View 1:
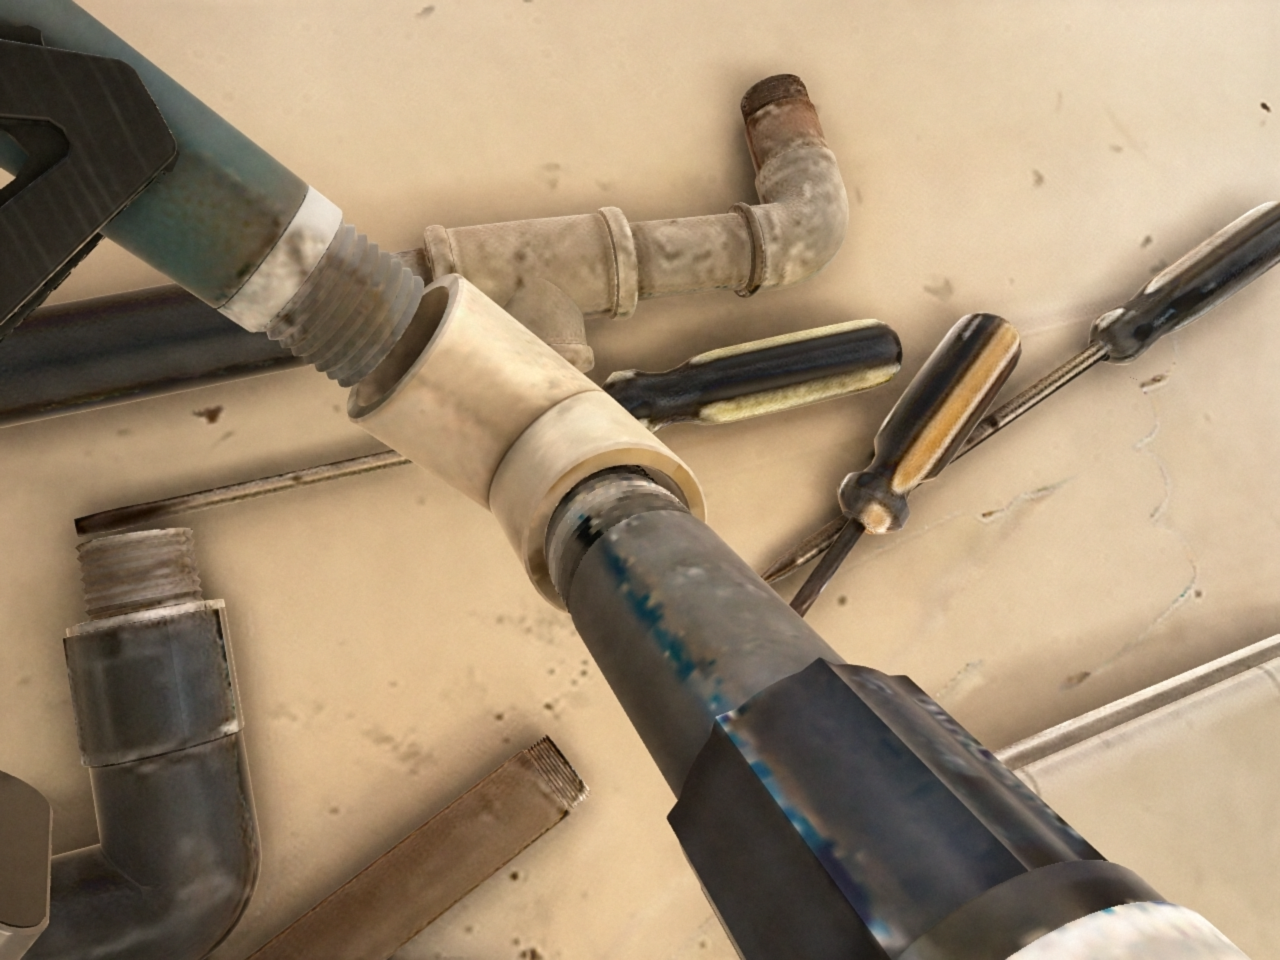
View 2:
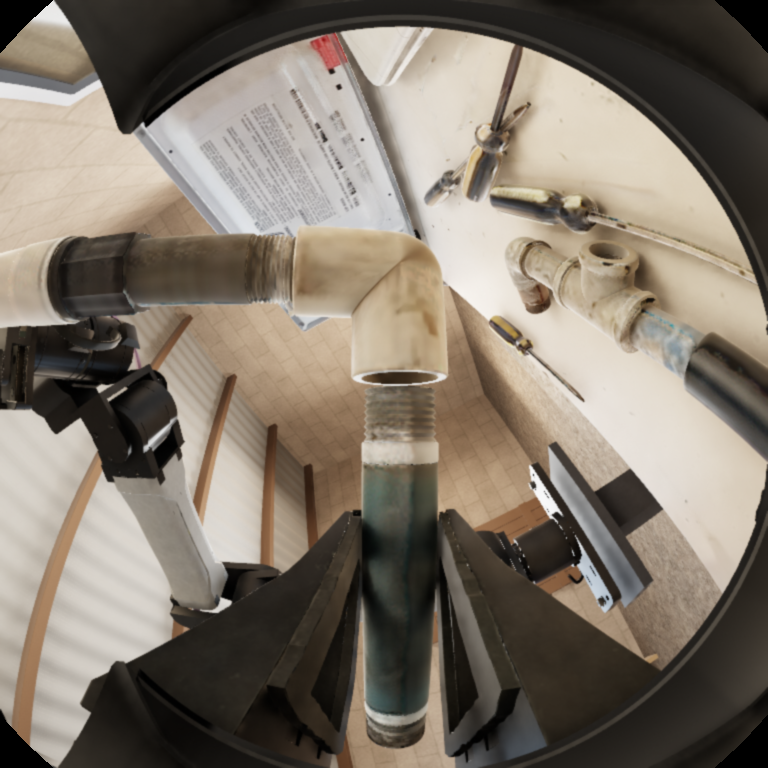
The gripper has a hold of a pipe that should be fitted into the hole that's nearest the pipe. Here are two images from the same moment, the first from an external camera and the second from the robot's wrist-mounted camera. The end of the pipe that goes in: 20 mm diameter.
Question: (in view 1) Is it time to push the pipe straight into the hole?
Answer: Yes. It's lined up and straight, so push it straight in.
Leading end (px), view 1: (381, 332)
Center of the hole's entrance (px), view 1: (401, 344)
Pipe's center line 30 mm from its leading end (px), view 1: (192, 196)
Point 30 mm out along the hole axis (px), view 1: (218, 211)
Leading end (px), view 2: (400, 390)
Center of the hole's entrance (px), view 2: (399, 378)
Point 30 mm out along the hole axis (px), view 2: (401, 485)
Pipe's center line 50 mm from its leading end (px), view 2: (399, 564)
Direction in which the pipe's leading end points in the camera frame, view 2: [0.00, -0.99, 0.15]
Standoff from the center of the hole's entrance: 3.4 mm
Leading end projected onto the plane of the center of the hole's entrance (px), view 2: (399, 378)
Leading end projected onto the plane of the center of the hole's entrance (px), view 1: (400, 346)
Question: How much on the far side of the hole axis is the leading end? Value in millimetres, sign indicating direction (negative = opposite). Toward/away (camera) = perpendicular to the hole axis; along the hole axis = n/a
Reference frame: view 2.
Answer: -0.2
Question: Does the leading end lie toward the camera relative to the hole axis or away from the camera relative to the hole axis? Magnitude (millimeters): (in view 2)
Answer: Toward, 0.2 mm
